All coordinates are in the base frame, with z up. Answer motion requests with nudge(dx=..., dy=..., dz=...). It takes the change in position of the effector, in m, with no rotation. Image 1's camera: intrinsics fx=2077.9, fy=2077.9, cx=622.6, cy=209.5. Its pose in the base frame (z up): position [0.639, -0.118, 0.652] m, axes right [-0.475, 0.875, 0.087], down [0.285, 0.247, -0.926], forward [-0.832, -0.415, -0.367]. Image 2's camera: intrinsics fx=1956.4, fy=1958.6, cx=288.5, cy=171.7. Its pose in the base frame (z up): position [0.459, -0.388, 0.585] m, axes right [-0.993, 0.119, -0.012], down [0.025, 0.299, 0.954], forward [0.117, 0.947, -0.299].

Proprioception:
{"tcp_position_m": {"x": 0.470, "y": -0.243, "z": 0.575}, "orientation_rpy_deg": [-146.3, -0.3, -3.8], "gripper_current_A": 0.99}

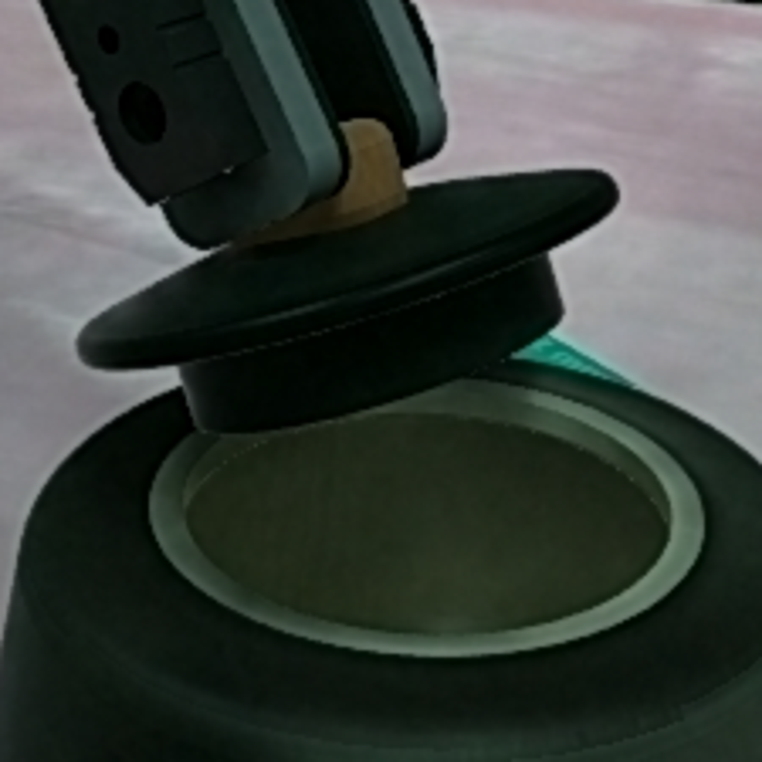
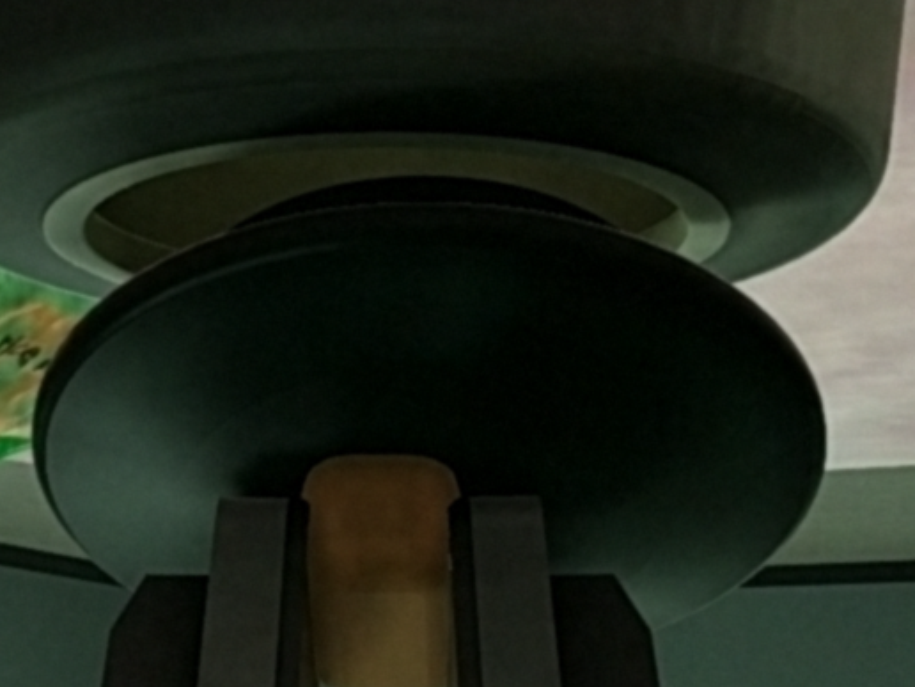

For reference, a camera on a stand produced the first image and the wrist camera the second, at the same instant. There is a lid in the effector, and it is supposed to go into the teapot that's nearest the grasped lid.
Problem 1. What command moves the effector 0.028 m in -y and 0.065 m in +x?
nudge(dx=0.065, dy=-0.028, dz=0.000)
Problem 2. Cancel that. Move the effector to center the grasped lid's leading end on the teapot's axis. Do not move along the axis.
nudge(dx=0.004, dy=0.010, dz=0.000)
